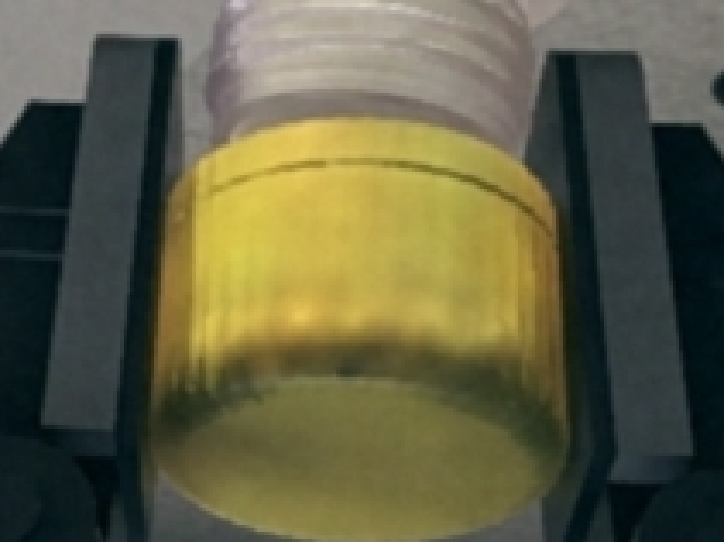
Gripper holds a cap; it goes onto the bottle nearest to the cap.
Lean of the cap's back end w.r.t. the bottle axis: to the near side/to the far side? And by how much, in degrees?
near side, 9 degrees

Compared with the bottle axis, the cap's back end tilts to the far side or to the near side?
near side

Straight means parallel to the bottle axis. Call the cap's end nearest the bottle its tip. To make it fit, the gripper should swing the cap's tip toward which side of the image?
Right

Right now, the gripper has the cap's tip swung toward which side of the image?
Left

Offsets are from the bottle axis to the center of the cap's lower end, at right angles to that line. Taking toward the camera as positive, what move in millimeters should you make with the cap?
-1.8 mm

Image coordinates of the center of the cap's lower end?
(357, 222)

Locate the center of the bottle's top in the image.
(360, 158)

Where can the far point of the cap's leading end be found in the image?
(349, 315)

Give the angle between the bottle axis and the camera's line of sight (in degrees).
66 degrees

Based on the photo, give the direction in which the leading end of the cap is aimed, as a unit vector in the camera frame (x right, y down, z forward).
[0.07, -0.83, 0.55]

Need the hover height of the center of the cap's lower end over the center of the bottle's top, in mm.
6.4 mm

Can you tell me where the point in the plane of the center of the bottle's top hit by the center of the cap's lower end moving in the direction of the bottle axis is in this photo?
(365, 150)

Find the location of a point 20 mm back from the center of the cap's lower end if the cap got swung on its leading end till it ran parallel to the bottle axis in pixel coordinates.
(329, 468)

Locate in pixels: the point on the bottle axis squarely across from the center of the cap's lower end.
(352, 230)
